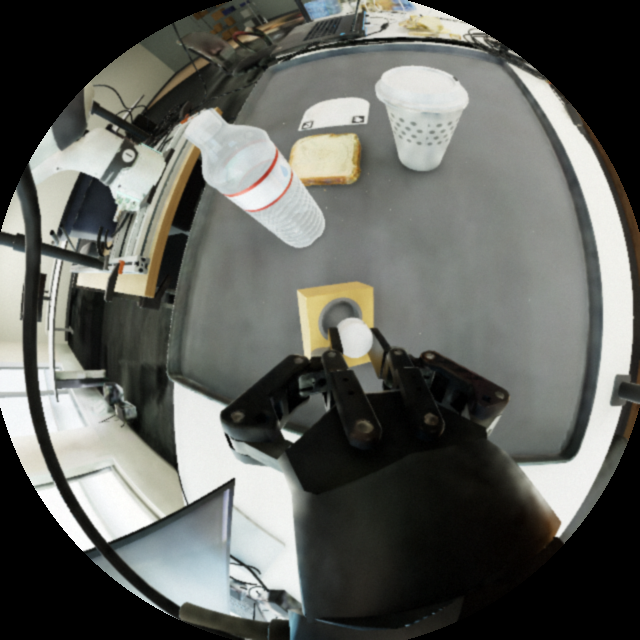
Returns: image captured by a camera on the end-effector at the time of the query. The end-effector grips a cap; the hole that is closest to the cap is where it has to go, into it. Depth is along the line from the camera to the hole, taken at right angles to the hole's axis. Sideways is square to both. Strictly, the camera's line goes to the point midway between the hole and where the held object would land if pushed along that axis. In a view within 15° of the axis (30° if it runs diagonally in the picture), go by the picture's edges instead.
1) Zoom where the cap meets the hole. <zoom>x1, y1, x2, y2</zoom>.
<zoom>300, 270, 400, 370</zoom>
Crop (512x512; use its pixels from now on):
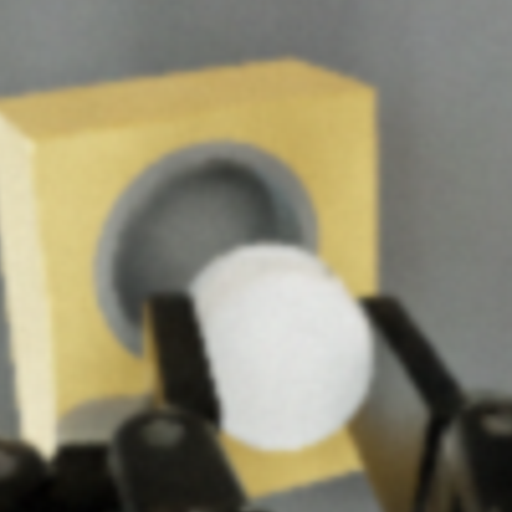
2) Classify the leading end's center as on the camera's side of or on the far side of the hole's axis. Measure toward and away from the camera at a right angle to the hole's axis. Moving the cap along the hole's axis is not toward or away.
Far side
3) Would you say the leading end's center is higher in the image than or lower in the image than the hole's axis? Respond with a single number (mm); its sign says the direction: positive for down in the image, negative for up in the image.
3
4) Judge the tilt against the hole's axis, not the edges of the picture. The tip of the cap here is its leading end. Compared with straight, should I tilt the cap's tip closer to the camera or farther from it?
Closer to the camera.
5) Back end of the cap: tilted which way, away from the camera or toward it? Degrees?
Toward the camera, 16°
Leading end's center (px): (264, 333)
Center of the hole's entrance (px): (210, 260)
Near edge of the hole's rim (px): (139, 200)
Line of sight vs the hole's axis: 30°
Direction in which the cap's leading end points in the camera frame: [-0.05, -0.20, 0.98]
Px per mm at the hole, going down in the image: 6.4
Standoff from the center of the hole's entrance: 14 mm
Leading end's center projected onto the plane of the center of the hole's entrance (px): (226, 300)
